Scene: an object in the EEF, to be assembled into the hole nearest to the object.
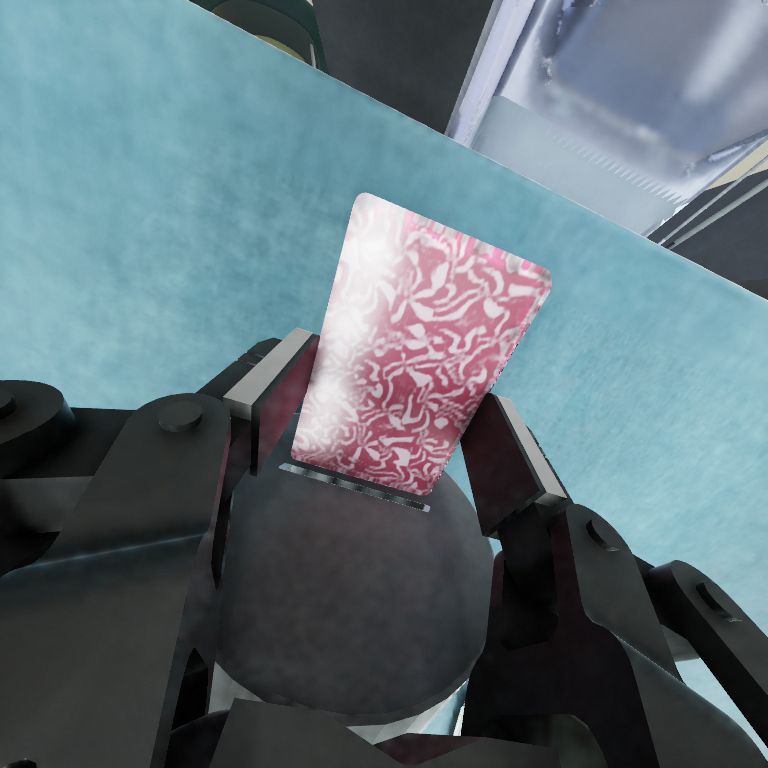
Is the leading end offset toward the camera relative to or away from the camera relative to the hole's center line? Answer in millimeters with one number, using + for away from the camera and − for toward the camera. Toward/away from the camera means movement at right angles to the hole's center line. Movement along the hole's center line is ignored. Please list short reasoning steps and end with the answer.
Leading end at (361, 478), hole at (358, 488)
Gap along the axis ≈ 5.0 mm
Pushed straight in, it lands at (357, 488)
Its miss has a component of 0.2 px toward the camera
Scale that way ≈ 1.73 px/mm
Offset = 0.2 / 1.73 = 0.1 mm
Answer: -0.1

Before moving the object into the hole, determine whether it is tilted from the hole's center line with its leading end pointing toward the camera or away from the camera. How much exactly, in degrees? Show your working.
If it were straight, the object would be seen about 51° from end-on
It's seen about 47° from end-on
Its back end leans 51 - 47 = 4° toward the camera, so its leading end points away from the camera
Answer: Away, 4°

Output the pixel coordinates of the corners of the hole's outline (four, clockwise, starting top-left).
(287, 463), (424, 504), (426, 511), (284, 469)

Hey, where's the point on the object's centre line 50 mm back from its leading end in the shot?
(408, 369)

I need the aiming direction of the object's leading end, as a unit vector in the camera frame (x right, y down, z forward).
[-0.35, 0.87, 0.36]
